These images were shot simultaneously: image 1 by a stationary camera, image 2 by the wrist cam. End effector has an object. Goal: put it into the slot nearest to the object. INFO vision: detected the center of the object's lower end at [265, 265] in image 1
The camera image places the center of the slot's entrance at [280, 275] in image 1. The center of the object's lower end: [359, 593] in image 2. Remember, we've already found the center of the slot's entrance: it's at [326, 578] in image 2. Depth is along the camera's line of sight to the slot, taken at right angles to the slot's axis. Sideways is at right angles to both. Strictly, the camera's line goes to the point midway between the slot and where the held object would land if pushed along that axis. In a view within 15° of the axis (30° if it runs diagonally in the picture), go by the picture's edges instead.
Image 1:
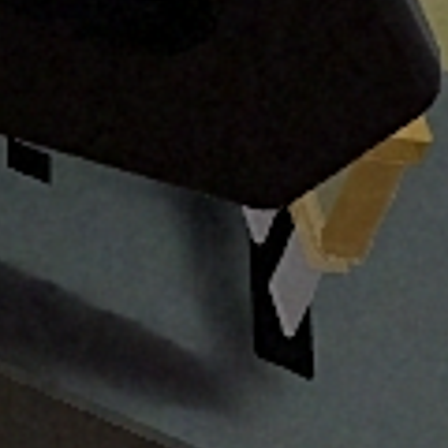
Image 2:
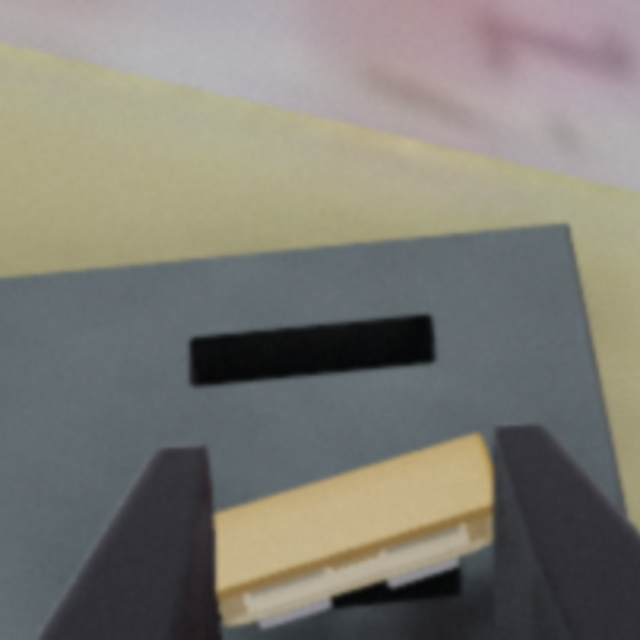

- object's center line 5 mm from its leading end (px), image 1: [292, 204]
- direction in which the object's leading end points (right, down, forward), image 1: [-0.34, 0.73, 0.59]
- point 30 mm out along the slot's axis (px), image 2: [293, 335]
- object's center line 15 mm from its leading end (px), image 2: [349, 526]
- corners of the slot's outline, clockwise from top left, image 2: [190, 562], [459, 534], [466, 594], [190, 623]
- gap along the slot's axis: 1.7 mm
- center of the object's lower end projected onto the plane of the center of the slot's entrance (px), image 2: [361, 605]
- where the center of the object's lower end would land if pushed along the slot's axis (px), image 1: [251, 283]
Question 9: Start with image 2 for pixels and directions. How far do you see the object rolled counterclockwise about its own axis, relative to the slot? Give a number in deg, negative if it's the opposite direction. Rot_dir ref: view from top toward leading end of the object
11
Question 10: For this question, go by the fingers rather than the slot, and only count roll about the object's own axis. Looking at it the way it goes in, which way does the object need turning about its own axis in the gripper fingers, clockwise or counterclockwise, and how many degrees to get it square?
13° clockwise
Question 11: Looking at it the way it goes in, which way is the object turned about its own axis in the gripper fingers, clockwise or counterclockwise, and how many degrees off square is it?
13° counterclockwise
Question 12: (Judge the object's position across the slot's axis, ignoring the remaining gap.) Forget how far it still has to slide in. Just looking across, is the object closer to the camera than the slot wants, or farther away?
closer
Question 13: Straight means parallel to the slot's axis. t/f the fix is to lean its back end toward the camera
false
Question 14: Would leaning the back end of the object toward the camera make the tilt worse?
Yes
